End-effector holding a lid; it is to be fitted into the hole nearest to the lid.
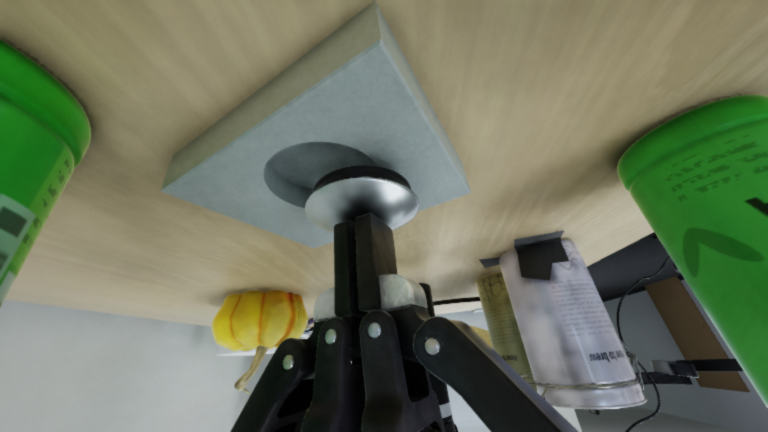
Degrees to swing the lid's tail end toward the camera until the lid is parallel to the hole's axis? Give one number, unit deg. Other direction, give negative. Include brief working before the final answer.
Leading end at (362, 196)
10 mm back along its center line: (363, 215)
If it were straight, that would be at (363, 215)
The difference has a component of 0.1 px toward the camera
At about 1.07 px/mm, that's 0.1 / 1.07 = 0.1 mm
Its tail end leans asin(0.1 / 10) = 1° that way, so its leading end points away from the camera
So: -1
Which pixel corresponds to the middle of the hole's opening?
(325, 182)
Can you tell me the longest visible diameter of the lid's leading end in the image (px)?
100 px
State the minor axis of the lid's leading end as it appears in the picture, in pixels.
55 px
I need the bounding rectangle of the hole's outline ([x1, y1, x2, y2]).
[263, 141, 381, 210]
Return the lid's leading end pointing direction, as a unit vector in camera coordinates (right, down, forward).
[-0.08, -0.87, 0.48]
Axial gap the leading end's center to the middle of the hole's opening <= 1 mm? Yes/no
No
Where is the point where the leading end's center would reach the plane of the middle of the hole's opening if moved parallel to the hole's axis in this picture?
(361, 180)
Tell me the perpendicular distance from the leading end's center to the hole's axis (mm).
17.4 mm
